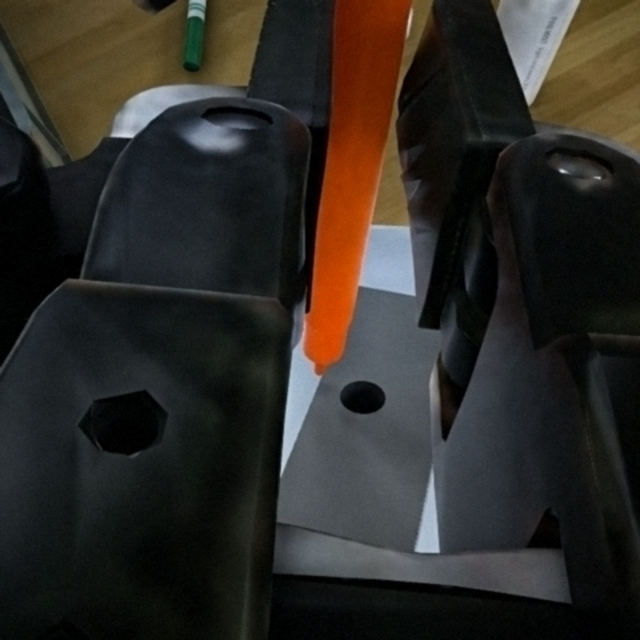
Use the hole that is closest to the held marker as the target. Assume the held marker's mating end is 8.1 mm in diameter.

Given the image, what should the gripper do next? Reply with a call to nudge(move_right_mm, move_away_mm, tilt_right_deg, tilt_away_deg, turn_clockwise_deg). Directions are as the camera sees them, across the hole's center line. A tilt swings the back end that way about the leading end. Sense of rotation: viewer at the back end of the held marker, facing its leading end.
nudge(9.1, -4.1, -5, 13, 0)
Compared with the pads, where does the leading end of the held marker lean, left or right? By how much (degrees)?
0°
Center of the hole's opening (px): (362, 397)
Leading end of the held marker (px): (319, 373)
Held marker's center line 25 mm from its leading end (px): (330, 298)
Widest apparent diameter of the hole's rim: 46 px
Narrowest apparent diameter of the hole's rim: 33 px
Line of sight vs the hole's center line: 44°
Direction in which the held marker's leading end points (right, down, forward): [-0.08, 0.59, 0.80]
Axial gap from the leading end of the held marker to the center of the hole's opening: 2 mm
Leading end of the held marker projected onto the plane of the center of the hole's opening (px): (319, 380)
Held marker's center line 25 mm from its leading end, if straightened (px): (320, 275)
